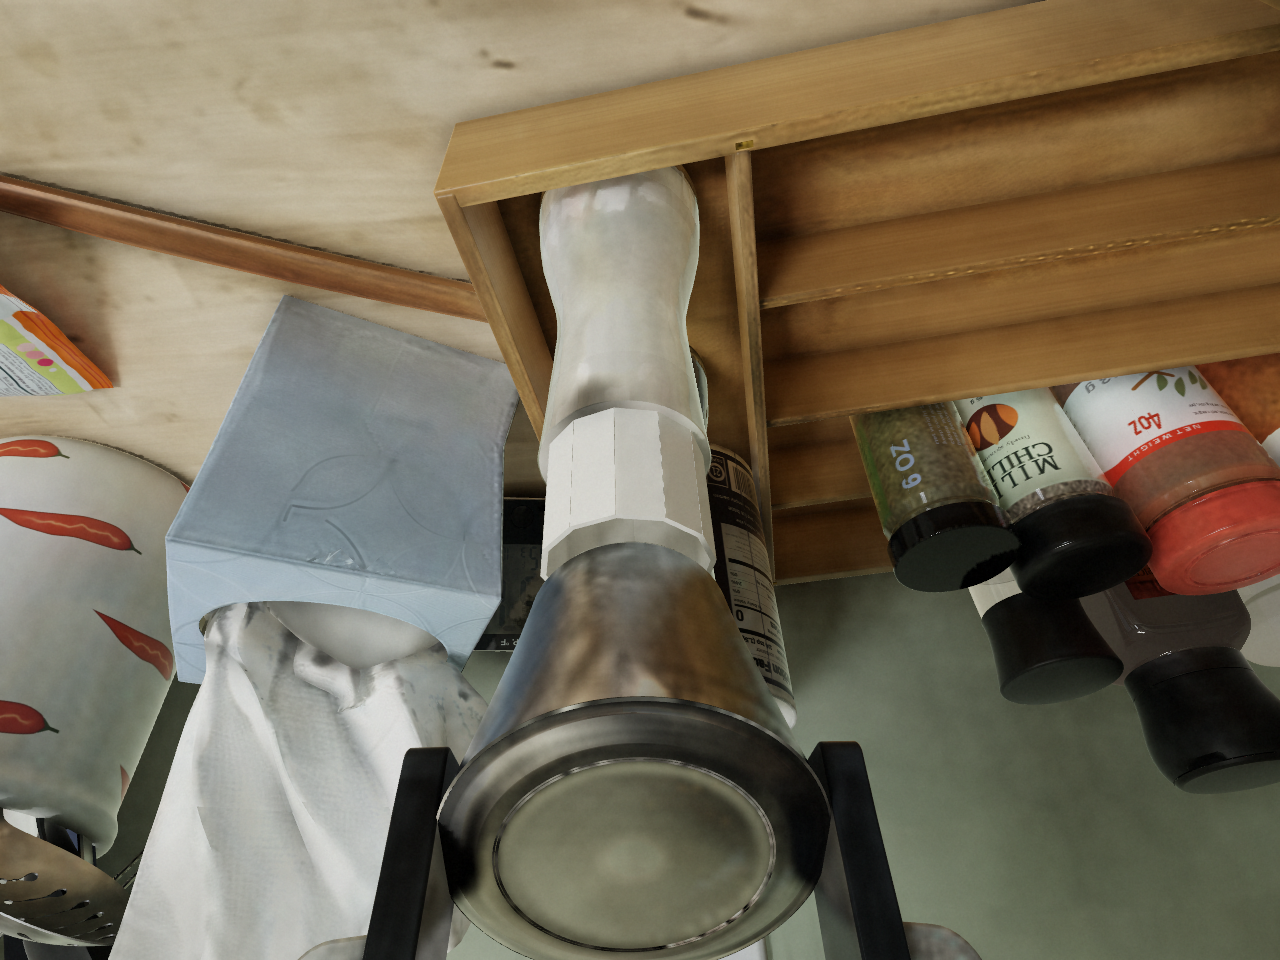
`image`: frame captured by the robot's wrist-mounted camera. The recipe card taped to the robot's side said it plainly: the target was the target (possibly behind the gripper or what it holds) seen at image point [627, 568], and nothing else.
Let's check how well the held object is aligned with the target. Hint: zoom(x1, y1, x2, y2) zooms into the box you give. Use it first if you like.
zoom(310, 370, 900, 960)
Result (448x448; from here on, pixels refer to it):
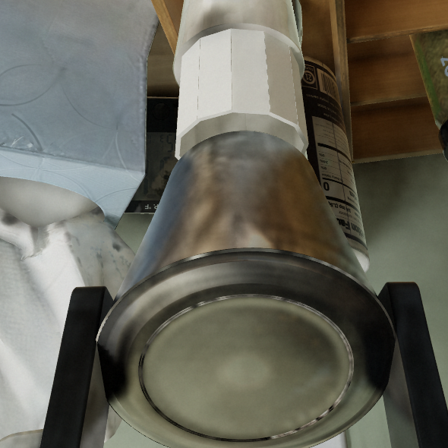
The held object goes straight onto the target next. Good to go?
No. Tilt the held object's back end 25 degrees away from the camera, pivoting on its leading end. Move the held object 8.1 mm toward the camera. Then push it straight on.
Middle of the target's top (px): (241, 150)
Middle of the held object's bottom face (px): (242, 196)
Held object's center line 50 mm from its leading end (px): (246, 329)
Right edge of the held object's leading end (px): (319, 193)
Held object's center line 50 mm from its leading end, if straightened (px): (247, 372)
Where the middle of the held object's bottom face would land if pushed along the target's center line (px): (241, 163)
